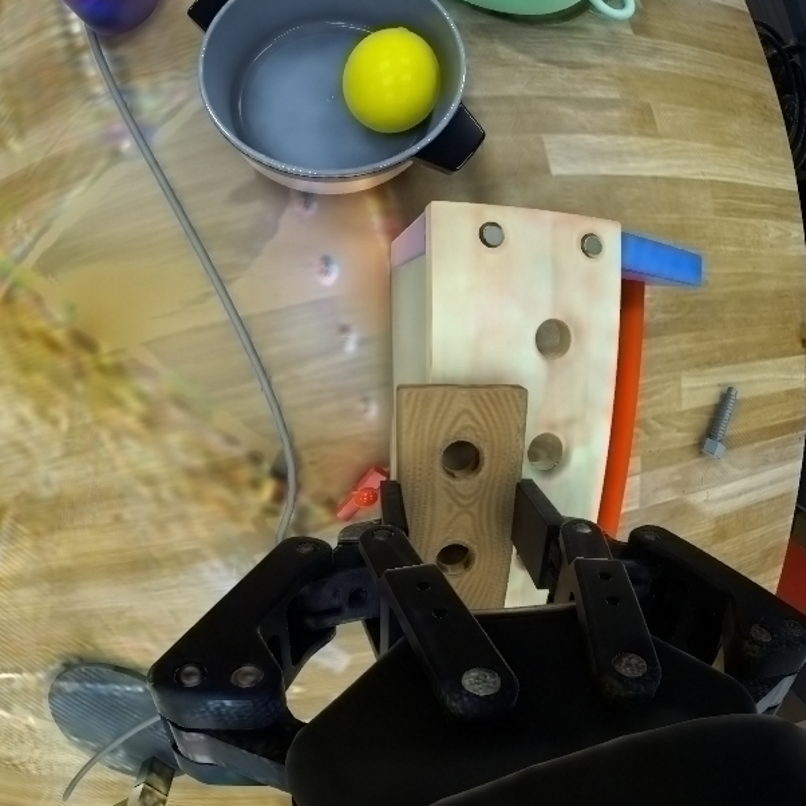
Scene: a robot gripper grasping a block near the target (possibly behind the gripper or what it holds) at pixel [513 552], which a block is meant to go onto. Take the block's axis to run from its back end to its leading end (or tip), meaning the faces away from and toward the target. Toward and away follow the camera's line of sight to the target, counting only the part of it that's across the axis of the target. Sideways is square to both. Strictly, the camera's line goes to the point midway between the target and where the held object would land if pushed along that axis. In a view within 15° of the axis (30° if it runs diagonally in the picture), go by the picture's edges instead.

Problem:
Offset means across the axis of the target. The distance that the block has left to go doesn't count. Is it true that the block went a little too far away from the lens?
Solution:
No
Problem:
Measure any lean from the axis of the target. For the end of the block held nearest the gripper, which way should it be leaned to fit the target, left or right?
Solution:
right
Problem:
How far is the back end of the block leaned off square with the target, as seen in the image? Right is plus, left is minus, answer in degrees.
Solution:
-4.0°
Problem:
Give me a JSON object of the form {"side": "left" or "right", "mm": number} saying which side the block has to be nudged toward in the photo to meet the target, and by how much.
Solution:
{"side": "right", "mm": 9.5}
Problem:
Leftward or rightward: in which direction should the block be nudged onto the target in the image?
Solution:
Rightward
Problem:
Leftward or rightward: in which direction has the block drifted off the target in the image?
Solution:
Leftward
